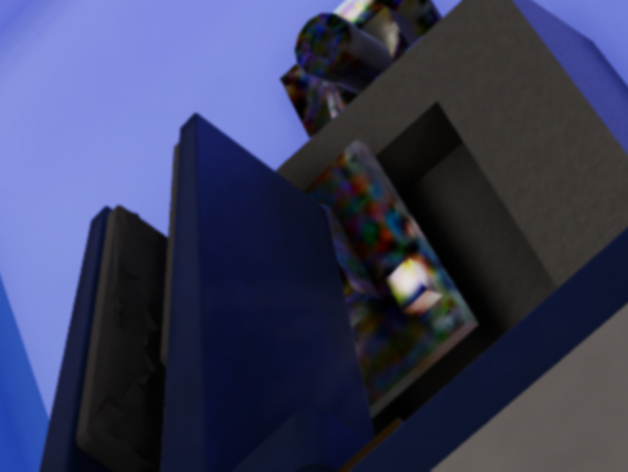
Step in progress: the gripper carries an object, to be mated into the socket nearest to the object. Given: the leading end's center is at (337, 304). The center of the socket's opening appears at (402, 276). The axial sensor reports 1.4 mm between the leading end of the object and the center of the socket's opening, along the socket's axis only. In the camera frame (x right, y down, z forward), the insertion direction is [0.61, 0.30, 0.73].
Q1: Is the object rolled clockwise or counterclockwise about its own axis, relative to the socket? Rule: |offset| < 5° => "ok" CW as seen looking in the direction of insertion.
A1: ok

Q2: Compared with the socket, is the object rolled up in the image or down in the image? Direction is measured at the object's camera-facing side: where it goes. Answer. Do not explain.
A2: Up

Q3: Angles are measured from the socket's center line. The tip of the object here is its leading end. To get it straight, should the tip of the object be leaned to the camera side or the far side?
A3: Lean it 2° to the far side.

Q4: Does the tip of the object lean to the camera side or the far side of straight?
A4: It leans to the camera side, by 2°.
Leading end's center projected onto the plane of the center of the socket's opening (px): (342, 305)
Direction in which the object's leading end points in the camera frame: [0.63, 0.33, 0.70]

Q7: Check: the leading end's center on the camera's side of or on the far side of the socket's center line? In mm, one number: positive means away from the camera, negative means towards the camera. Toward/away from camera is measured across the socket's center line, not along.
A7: 9.9
